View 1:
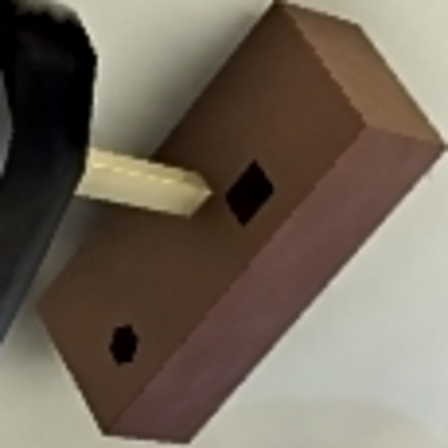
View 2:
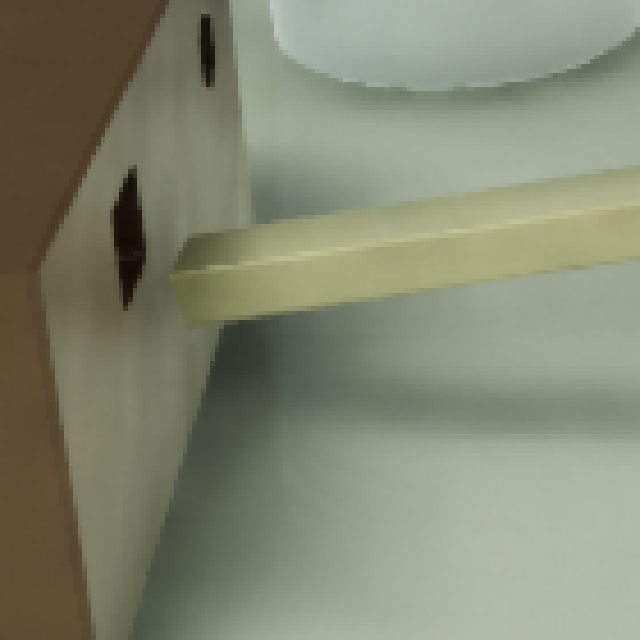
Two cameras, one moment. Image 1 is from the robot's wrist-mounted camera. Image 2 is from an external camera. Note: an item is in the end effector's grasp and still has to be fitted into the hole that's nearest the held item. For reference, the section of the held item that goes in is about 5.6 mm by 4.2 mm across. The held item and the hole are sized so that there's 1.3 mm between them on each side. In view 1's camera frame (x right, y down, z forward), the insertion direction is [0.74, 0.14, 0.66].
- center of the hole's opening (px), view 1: (249, 193)
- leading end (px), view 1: (192, 194)
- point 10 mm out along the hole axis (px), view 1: (201, 182)
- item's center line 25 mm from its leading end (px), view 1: (94, 174)
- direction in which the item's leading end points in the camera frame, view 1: [0.60, 0.10, 0.80]
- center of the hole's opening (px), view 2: (129, 236)
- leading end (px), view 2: (188, 281)
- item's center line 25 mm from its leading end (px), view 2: (558, 223)
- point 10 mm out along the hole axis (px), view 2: (291, 228)
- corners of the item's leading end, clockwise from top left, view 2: (189, 234), (208, 288), (187, 330), (168, 274)
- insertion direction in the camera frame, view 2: [-1.00, 0.05, 0.03]
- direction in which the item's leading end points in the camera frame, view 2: [-0.97, 0.16, 0.20]
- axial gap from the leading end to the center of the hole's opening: 2 mm
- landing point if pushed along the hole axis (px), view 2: (161, 282)
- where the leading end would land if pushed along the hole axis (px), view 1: (201, 196)
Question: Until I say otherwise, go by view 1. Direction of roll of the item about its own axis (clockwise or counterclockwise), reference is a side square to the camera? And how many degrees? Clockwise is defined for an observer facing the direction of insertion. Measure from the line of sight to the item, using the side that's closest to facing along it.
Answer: Unclear from this view: probably between 57° clockwise and 24° clockwise. A closer look or another angle would help.
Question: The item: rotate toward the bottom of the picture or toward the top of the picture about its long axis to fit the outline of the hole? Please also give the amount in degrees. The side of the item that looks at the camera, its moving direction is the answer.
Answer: down, 2°
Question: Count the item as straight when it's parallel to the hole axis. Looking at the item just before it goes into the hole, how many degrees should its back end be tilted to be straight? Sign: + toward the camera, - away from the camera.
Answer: -12°
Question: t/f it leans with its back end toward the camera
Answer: true
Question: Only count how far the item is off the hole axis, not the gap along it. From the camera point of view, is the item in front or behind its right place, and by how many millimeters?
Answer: Behind, 10 mm
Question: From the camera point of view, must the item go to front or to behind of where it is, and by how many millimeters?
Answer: To front, 10 mm
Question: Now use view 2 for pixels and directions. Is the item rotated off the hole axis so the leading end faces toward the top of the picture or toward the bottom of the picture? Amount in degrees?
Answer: down, 6°
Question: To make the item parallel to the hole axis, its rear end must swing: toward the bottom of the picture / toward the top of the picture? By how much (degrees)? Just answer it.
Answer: down, 6°
